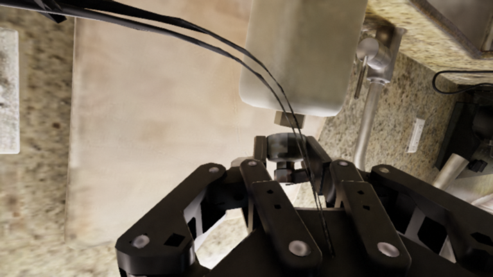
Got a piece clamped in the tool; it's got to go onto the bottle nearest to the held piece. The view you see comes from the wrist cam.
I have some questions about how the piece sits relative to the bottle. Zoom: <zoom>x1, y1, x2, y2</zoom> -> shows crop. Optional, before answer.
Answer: <zoom>250, 90, 370, 210</zoom>
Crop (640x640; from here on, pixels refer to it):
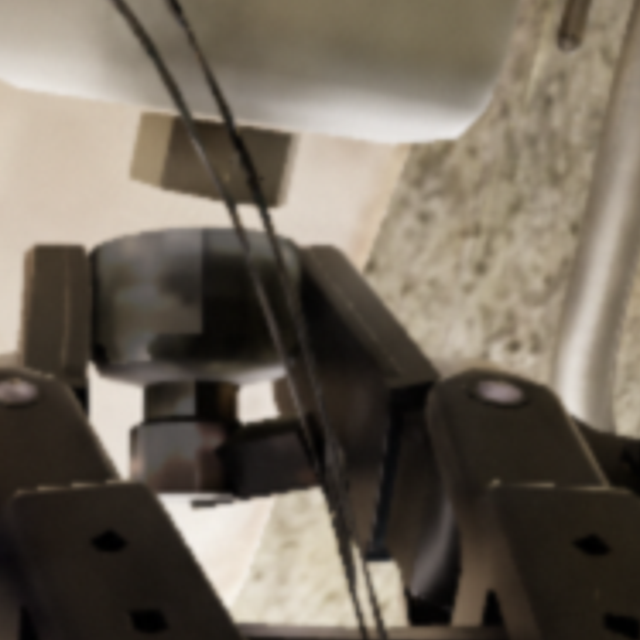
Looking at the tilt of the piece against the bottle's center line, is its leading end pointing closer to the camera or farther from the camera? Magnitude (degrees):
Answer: 22° farther
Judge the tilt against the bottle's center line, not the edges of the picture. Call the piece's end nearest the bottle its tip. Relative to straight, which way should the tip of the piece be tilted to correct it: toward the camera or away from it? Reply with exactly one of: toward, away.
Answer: toward
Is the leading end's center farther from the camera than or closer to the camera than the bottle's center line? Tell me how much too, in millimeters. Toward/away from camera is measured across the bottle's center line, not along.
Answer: Hard to tell from this view: probably between 10 mm closer and 9 mm farther. I'd look again from closer, or from another side.
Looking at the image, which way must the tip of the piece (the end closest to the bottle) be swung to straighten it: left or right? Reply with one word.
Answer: right
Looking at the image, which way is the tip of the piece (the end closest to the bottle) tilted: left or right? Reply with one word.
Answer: left
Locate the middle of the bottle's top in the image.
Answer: [206, 191]
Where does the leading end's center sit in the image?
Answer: [192, 249]
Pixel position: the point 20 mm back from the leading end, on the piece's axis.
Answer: [190, 412]
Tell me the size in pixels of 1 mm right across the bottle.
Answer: 8.2
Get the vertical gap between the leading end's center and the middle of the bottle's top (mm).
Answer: 7
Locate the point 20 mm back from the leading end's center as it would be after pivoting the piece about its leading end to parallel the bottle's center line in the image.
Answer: [159, 404]
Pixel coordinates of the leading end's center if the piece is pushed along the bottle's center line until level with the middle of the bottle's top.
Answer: [204, 193]
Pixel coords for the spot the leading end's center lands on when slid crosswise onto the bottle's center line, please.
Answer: [195, 246]
